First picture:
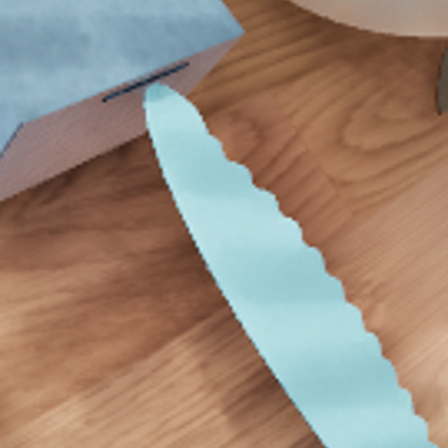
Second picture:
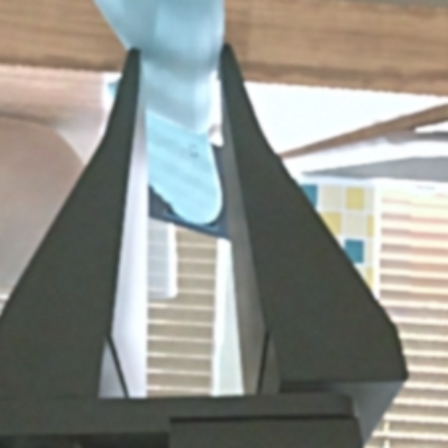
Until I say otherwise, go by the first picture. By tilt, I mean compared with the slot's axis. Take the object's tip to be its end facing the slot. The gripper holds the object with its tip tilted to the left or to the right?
The tip is tilted to the right.
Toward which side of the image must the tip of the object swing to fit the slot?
Left
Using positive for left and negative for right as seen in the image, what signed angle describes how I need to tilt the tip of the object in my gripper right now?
5.0°
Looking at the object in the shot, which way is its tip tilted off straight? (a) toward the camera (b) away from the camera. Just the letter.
a
